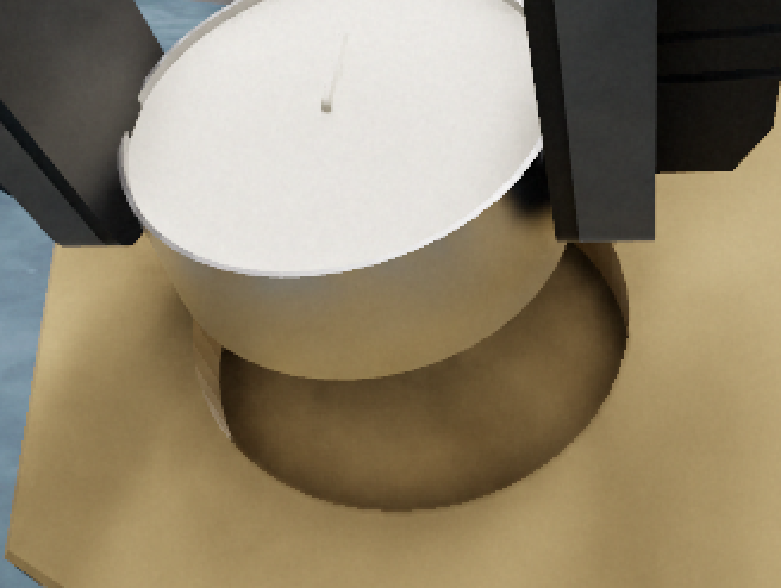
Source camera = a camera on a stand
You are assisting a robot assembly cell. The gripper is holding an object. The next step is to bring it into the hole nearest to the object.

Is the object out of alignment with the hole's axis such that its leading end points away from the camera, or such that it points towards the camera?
towards
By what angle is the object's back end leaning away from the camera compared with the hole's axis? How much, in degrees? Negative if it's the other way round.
4
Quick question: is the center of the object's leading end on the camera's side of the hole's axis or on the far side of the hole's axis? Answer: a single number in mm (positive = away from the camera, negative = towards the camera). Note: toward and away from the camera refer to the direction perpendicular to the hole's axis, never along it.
7.0
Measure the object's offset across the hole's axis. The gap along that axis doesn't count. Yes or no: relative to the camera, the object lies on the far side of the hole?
Yes
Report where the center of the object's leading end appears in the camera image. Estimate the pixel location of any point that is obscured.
[358, 210]
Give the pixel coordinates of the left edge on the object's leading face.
[172, 269]
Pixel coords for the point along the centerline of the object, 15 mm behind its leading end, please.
[323, 99]
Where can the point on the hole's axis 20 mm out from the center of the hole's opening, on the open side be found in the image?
[348, 176]
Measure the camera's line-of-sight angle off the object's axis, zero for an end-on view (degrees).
42°
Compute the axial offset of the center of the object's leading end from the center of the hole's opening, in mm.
6.5 mm
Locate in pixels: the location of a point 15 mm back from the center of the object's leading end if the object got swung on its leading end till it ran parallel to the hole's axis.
[322, 107]
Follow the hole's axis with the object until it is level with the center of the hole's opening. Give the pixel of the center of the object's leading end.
[372, 248]
